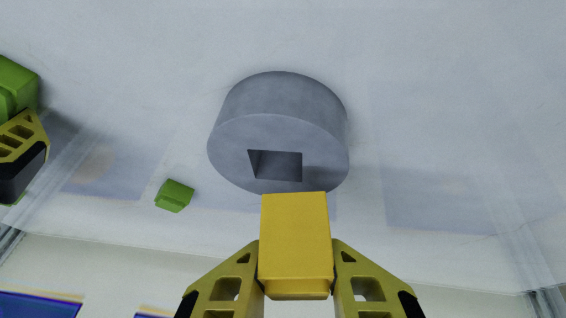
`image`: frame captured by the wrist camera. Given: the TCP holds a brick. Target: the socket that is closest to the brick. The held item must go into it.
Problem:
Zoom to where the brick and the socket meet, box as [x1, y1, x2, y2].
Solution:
[140, 28, 430, 318]
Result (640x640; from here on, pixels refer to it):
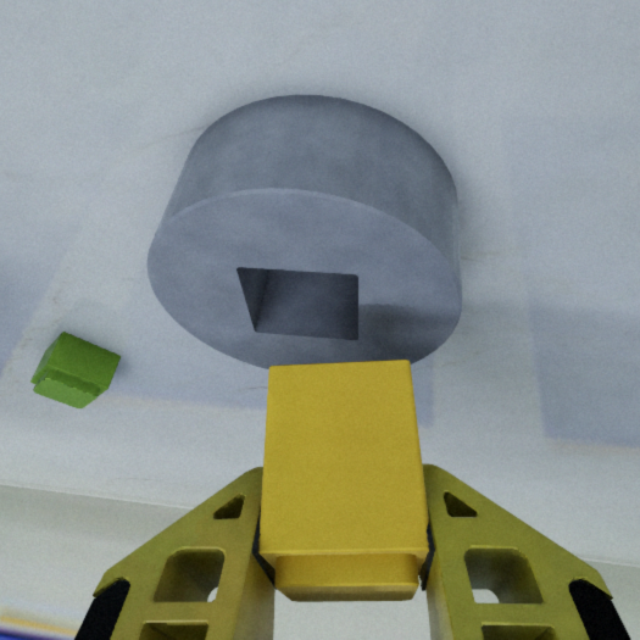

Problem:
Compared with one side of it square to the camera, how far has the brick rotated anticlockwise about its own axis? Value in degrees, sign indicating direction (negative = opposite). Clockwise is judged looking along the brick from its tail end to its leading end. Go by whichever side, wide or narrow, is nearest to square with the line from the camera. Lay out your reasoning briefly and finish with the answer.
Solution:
Across its leading end, its midline runs from (278, 394) to (407, 389)
Square to the camera, that would run from (278, 393) to (406, 390)
So it's rolled about 2° anticlockwise
Final answer: 2

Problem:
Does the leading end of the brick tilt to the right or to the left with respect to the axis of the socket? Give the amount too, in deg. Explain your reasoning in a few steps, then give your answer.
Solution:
Leading end at (342, 392)
30 mm back along its center line: (346, 522)
If it were straight, that would be at (328, 520)
The difference has a component of 18.4 px to the right
At about 4.69 px/mm, that's 18.4 / 4.69 = 3.9 mm
Its tail end leans asin(3.9 / 30) = 7° that way, so its leading end points to the left
Final answer: left, 7°

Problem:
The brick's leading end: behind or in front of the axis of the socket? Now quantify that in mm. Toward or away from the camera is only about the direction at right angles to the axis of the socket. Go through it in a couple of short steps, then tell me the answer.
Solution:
Leading end at (342, 392), socket at (301, 306)
Gap along the axis ≈ 29.1 mm
Pushed straight in, it lands at (352, 297)
Its miss has a component of 16.3 px toward the viewer
Scale that way ≈ 1.99 px/mm
Offset = 16.3 / 1.99 = 8.2 mm
Final answer: in front, 8.2 mm

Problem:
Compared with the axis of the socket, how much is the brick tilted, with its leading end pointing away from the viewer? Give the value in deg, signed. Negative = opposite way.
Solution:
0
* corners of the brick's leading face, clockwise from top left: (268, 365), (410, 358), (404, 415), (287, 419)
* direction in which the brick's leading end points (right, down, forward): [0.00, -0.81, 0.59]
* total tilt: 8°
